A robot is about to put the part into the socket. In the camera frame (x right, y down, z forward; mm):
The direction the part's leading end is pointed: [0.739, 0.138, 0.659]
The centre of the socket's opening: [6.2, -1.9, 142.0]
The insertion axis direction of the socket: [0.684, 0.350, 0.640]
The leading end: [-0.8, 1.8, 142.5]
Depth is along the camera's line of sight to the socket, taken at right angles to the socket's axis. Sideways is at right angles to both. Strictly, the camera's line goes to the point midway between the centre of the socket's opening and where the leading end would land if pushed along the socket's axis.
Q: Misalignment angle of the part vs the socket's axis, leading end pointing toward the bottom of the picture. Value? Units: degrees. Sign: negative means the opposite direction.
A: -12
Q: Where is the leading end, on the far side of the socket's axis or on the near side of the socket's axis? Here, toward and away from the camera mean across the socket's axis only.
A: far side
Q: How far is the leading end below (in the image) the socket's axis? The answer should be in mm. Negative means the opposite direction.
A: 6.5
